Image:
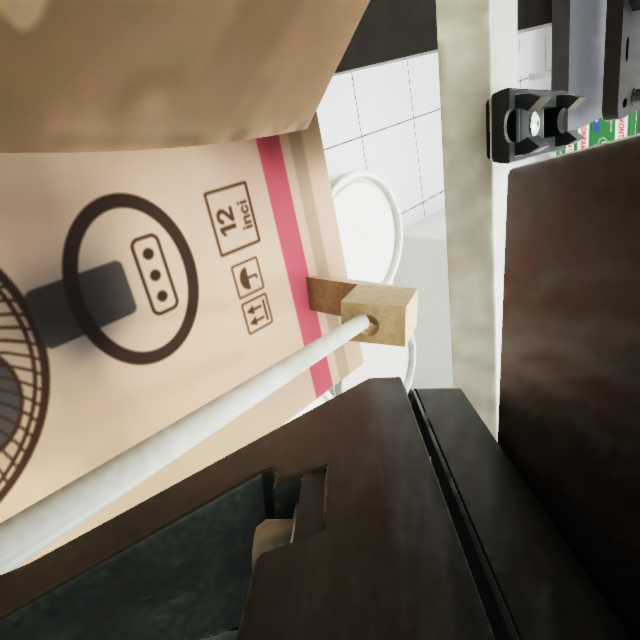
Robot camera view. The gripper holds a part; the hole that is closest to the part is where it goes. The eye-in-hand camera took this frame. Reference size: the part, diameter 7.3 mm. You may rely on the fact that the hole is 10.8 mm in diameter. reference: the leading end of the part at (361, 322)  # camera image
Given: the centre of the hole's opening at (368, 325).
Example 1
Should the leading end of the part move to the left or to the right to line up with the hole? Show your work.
Leading end at (361, 322), hole at (368, 325)
Gap along the axis ≈ 2.5 mm
Pushed straight in, it lands at (363, 320)
Its miss has a component of 4.9 px to the left
Scale that way ≈ 2.03 px/mm
Offset = 4.9 / 2.03 = 2.4 mm
Answer: right

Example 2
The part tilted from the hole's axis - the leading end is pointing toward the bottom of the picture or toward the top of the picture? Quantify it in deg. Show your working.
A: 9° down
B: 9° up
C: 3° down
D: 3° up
Leading end at (361, 322)
50 mm back along its center line: (321, 347)
If it were straight, that would be at (326, 367)
The difference has a component of 17.8 px toward the top of the picture
At about 2.33 px/mm, that's 17.8 / 2.33 = 7.6 mm
Its back end leans asin(7.6 / 50) = 9° that way, so its leading end points toward the bottom of the picture
Answer: A

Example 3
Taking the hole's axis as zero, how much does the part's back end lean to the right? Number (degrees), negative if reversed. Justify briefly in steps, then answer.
Leading end at (361, 322)
50 mm back along its center line: (321, 347)
If it were straight, that would be at (326, 367)
The difference has a component of 5.5 px to the left
At about 2.46 px/mm, that's 5.5 / 2.46 = 2.2 mm
Its back end leans asin(2.2 / 50) = 3° that way, so its leading end points to the right
Answer: -3

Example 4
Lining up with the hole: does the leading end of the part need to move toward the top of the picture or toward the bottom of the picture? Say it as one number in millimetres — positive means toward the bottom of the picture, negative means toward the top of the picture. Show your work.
Leading end at (361, 322), hole at (368, 325)
Gap along the axis ≈ 2.5 mm
Pushed straight in, it lands at (363, 320)
Its miss has a component of 4.5 px toward the top of the picture
Scale that way ≈ 1.94 px/mm
Offset = 4.5 / 1.94 = 2.3 mm
Answer: 2.3

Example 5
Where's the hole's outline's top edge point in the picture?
(368, 314)

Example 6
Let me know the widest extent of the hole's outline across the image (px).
23

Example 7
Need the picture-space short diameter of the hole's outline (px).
20

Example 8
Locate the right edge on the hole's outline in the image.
(379, 327)

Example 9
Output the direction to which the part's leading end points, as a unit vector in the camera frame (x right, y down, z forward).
[0.39, -0.19, 0.90]
